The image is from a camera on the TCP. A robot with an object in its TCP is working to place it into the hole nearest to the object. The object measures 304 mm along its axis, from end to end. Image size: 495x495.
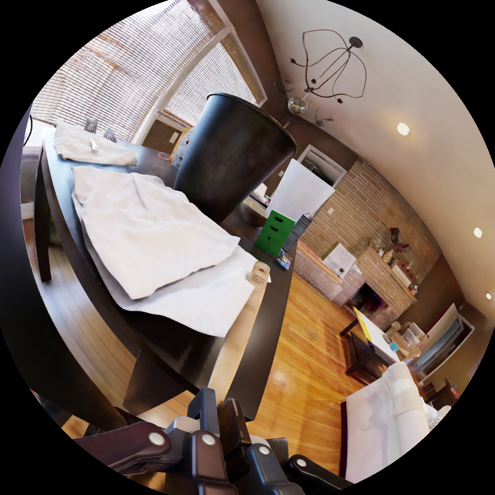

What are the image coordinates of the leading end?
(262, 264)
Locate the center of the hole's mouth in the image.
(273, 229)
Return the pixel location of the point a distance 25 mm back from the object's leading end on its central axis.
(259, 273)
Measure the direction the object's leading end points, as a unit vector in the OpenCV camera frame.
[0.22, -0.38, 0.90]
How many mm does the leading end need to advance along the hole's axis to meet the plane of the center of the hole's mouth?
Can't tell exactly from nearly end-on: probably 238 to 287 mm. A side view would settle it.
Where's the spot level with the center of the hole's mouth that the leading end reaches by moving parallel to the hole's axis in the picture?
(273, 231)
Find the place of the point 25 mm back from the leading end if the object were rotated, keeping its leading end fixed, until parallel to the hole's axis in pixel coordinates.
(260, 272)
